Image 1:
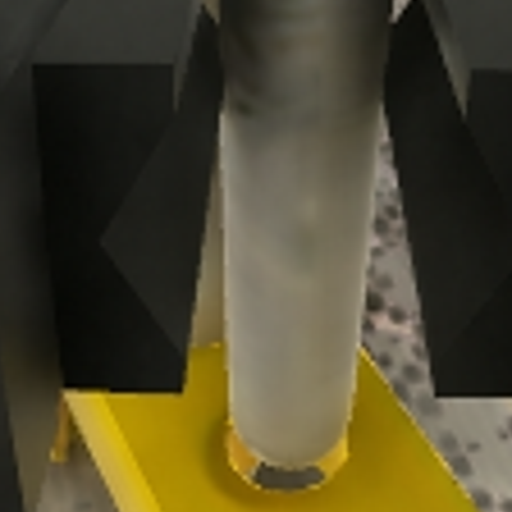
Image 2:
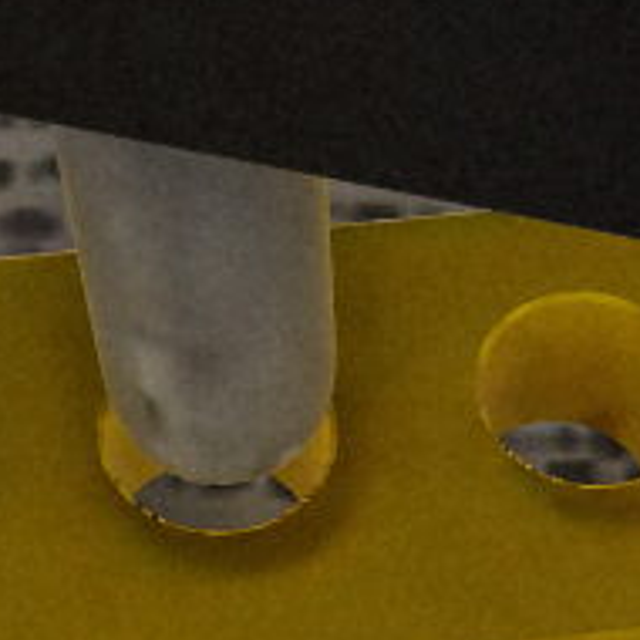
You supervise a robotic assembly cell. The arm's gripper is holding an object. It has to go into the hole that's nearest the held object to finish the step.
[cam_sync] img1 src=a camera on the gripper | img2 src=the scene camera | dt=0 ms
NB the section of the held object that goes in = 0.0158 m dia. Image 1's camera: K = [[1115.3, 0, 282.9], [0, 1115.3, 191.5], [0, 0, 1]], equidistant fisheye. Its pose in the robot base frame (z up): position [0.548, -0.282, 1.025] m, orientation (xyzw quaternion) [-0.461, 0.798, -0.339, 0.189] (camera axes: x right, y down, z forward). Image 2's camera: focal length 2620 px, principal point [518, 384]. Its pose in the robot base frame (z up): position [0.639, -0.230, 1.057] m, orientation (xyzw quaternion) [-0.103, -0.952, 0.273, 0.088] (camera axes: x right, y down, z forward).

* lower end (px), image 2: [226, 416]
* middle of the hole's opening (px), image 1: [286, 438]
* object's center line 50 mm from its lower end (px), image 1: [301, 126]
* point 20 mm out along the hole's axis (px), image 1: [289, 348]
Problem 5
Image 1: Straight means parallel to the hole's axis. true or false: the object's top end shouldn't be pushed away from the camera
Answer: true
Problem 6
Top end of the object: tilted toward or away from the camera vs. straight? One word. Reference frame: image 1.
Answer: away
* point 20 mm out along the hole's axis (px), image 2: [223, 266]
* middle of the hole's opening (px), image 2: [218, 429]
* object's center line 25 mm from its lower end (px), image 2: [197, 192]
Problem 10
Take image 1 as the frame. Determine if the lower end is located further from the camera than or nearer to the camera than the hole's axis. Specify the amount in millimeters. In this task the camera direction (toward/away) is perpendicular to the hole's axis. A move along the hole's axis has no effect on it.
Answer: 0 mm
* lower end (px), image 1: [289, 435]
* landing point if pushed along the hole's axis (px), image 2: [226, 427]
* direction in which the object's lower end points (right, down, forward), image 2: [-0.02, 0.57, 0.82]
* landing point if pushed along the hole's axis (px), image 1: [289, 441]
